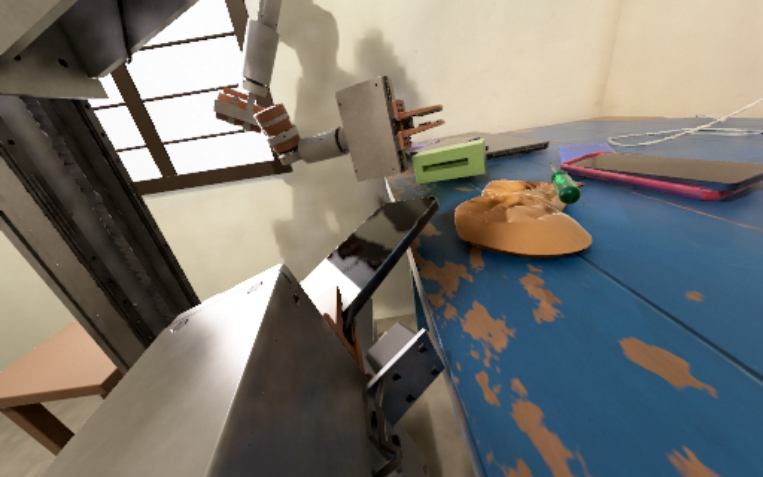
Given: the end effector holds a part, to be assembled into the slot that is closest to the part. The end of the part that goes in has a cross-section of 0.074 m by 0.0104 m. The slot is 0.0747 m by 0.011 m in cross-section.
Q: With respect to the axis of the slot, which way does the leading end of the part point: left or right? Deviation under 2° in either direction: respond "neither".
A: Right

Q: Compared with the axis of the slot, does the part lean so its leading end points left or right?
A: Right

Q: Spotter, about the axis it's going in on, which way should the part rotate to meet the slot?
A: Clockwise

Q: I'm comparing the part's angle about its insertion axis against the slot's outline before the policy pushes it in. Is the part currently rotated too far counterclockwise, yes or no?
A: Yes.

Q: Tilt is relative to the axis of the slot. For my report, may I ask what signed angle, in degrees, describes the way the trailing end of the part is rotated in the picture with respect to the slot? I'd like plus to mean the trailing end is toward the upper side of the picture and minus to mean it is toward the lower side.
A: -13°

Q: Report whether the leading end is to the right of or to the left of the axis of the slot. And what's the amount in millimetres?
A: Unclear from this view: somewhere between 2.0 mm left and 9.0 mm right. I'd look again from closer, or from another side.

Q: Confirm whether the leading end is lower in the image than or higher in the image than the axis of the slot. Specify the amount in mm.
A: Can't tell exactly from this view: somewhere between 7.0 mm higher and 4.0 mm lower. I'd look again from closer, or from another side.
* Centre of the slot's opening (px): [444, 165]
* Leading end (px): [411, 203]
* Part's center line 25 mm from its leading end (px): [399, 215]
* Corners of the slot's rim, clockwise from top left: [421, 166], [467, 157], [468, 164], [423, 172]
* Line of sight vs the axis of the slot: 17°
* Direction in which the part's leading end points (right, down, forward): [0.54, -0.59, 0.61]

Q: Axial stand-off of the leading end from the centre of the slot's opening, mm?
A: Can't tell exactly from this far: roughly 145 to 192 mm. A closer look would settle it.
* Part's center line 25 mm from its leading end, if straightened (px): [403, 211]
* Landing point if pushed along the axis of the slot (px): [444, 165]
